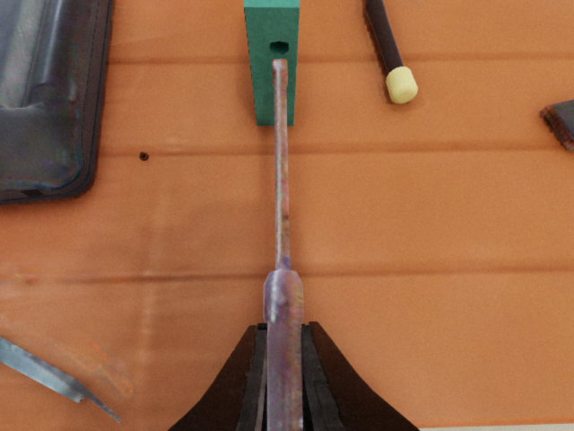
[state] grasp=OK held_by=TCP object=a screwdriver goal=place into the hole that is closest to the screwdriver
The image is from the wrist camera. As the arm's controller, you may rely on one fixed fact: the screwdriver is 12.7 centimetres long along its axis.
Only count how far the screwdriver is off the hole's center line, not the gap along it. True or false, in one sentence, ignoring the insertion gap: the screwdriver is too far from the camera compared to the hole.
False, it is not too far from the camera.
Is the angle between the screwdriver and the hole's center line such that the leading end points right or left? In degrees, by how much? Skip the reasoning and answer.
Left, 1°
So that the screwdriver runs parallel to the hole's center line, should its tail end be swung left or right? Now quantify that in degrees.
Left, 1°
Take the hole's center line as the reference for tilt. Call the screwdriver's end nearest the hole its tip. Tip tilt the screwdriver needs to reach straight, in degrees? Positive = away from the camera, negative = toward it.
+8°
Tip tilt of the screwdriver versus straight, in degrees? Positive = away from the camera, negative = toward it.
-8°
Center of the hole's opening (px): (279, 48)
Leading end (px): (279, 60)
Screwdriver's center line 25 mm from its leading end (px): (280, 125)
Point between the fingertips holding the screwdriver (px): (283, 341)
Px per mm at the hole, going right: 2.7
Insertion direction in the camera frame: [-0.01, -0.92, 0.38]
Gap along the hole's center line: 7.6 mm
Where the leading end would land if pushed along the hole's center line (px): (279, 44)
